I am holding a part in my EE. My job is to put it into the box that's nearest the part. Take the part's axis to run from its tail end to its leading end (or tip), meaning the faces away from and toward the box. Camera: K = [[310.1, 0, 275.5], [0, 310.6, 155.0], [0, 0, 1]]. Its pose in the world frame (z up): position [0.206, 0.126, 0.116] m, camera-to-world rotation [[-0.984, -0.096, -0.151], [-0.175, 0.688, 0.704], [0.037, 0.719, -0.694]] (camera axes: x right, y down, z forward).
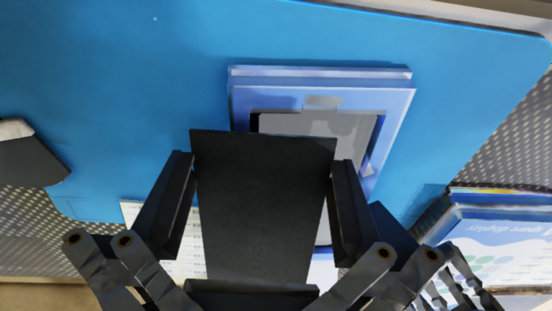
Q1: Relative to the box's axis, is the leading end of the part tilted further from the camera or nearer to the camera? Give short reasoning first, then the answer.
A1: Leading end at [259, 236]
10 mm back along its center line: [258, 248]
If it were straight, that would be at [259, 249]
The difference has a component of 1.1 px nearer to the camera
At about 0.72 px/mm, that's 1.1 / 0.72 = 1.5 mm
Its tail end leans asin(1.5 / 10) = 9° that way, so its leading end points further from the camera
Answer: further
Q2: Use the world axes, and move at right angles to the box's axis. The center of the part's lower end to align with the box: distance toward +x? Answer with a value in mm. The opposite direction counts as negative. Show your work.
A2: Move to the right ≈ 33.9 mm, along [-0.98, -0.22, 0.00]
Move further from the camera ≈ 3.4 mm, along [-0.22, 0.98, 0.00]
x: 33.9 × -0.98 + 3.4 × -0.22 = -34.0 mm
Answer: -34.0
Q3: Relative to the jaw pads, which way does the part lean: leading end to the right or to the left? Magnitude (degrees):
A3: Can't tell exactly from this view: probably between 38° left and 43° right. A closer look or another angle would help.
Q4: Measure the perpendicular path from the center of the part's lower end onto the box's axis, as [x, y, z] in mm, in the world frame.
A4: [-33.9, -4.2, 0.0]
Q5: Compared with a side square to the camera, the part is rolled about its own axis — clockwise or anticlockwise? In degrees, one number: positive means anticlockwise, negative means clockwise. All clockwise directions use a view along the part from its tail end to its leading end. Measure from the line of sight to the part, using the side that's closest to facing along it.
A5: 1
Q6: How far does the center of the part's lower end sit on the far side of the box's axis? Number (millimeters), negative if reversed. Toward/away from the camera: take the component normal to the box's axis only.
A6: -3.4
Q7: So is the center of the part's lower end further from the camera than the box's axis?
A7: no
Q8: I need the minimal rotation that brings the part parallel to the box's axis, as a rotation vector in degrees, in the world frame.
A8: [-8, -5, 0]
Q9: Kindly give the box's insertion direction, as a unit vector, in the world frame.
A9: [0.00, 0.00, -1.00]
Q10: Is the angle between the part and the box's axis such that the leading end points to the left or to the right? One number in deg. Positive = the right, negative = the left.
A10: 3
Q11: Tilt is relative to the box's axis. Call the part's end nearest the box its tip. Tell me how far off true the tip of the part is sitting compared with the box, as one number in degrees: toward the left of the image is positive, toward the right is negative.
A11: -3°
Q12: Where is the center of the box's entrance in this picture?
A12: [303, 199]
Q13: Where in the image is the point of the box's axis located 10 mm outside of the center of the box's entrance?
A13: [304, 210]
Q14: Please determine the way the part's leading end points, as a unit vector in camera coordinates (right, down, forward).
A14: [0.02, -0.60, 0.80]
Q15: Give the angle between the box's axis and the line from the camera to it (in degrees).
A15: 55
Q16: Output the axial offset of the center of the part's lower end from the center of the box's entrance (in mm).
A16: 31.3
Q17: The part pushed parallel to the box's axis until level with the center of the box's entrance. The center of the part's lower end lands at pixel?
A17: [259, 199]
